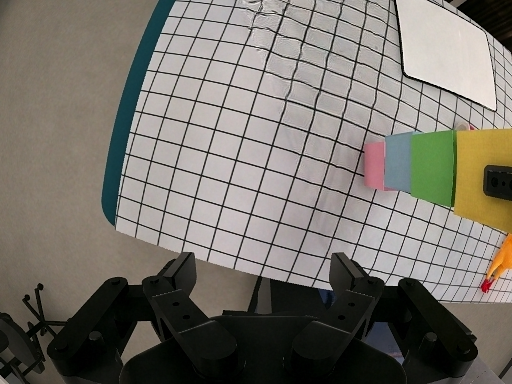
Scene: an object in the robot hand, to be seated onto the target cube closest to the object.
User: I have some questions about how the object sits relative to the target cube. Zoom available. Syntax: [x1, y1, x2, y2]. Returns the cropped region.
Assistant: [332, 90, 512, 270]
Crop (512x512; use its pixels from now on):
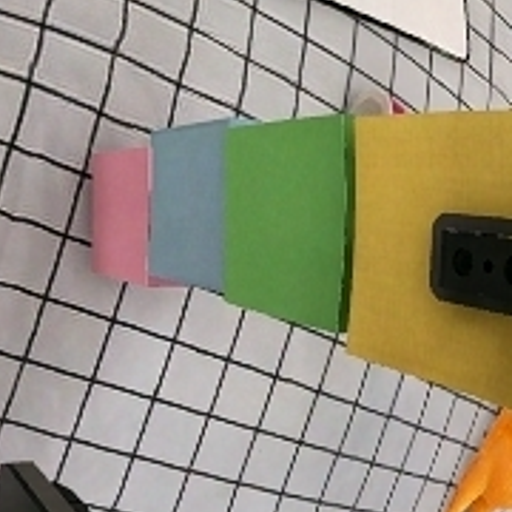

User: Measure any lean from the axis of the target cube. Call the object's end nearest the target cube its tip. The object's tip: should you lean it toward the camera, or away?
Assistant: away

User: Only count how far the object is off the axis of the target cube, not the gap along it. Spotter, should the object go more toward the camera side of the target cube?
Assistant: No

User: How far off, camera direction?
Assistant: 7.0 mm too close to the camera.

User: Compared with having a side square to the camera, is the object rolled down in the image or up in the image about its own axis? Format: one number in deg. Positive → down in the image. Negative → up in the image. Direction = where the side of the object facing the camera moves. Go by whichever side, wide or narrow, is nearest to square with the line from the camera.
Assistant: +4
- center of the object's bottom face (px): (413,236)
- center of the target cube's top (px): (409,227)
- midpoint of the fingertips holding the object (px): (494,252)
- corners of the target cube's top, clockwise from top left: (342,111), (462,133), (455,326), (336,335)
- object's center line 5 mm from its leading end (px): (424,238)
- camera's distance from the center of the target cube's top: 26.5 cm
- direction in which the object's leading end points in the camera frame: [-0.06, -0.15, 0.99]
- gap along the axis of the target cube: 7.8 mm
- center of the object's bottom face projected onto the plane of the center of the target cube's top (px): (397,235)
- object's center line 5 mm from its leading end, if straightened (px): (423,237)
